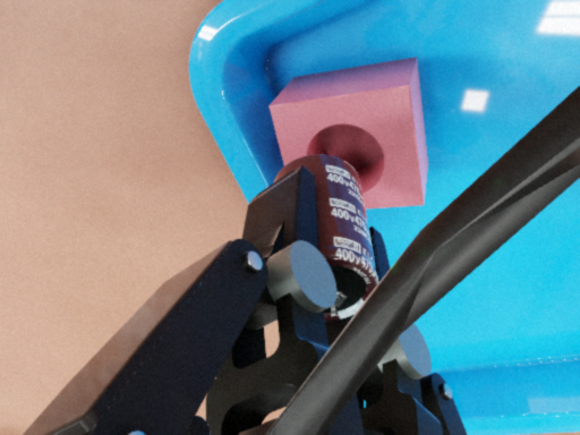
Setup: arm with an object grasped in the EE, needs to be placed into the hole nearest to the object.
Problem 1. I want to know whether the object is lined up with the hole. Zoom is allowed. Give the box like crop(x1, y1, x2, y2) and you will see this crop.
crop(220, 40, 460, 280)
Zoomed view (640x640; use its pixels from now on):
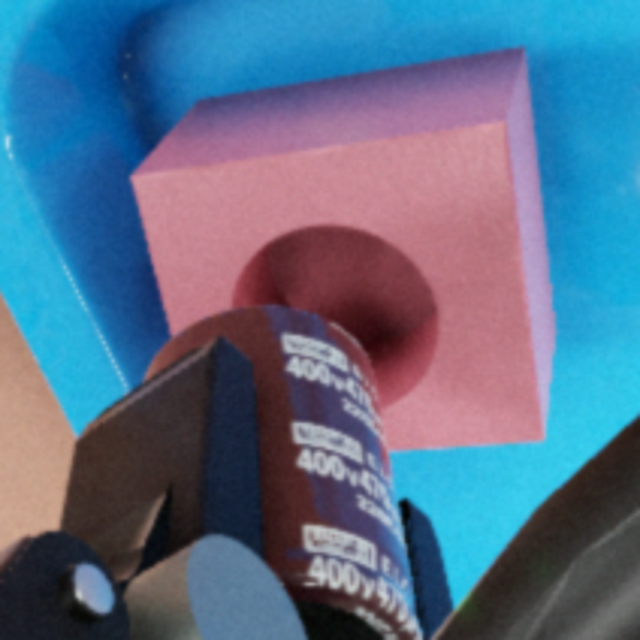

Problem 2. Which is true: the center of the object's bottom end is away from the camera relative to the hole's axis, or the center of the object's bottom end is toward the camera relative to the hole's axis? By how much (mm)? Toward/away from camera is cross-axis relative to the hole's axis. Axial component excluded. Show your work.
Leading end at [257, 394], hole at [332, 324]
Gap along the axis ≈ 31.6 mm
Pushed straight in, it lands at [303, 298]
Its miss has a component of 12.2 px toward the camera
Scale that way ≈ 5.85 px/mm
Offset = 12.2 / 5.85 = 2.1 mm
Answer: Toward, 2.1 mm

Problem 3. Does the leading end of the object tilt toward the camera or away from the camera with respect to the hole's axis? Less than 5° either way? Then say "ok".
Toward

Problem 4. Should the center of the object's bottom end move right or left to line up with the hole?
Right
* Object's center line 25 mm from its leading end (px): [269, 530]
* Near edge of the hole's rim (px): [374, 234]
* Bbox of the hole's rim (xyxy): [230, 225, 438, 416]
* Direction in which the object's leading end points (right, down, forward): [-0.02, -0.70, 0.71]
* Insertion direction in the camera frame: [0.27, -0.52, 0.81]
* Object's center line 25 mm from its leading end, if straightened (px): [211, 493]
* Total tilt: 20°
